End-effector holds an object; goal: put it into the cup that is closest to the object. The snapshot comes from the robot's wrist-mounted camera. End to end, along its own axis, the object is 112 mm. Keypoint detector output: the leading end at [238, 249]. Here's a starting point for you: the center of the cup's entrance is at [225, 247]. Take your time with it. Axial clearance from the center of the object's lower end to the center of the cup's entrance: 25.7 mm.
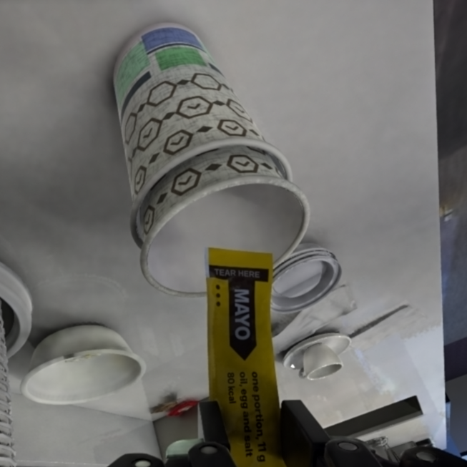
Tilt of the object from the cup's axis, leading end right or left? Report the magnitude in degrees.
Right, 15.0°

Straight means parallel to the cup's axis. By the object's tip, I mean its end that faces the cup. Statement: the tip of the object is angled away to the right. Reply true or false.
true

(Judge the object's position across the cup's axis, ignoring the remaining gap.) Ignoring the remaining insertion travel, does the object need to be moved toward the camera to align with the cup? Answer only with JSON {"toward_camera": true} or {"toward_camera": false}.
{"toward_camera": false}

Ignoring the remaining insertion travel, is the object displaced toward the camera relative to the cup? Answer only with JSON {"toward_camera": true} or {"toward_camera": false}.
{"toward_camera": true}

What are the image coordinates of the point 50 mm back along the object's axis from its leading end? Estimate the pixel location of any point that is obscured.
[245, 358]

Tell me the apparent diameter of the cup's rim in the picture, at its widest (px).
167 px

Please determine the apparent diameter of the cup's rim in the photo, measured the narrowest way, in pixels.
94 px

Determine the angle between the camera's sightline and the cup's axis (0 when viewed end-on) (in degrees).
56.2°

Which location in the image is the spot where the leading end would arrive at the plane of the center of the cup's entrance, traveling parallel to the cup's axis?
[221, 204]

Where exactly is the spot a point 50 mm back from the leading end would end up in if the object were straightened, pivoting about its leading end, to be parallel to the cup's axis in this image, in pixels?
[278, 351]
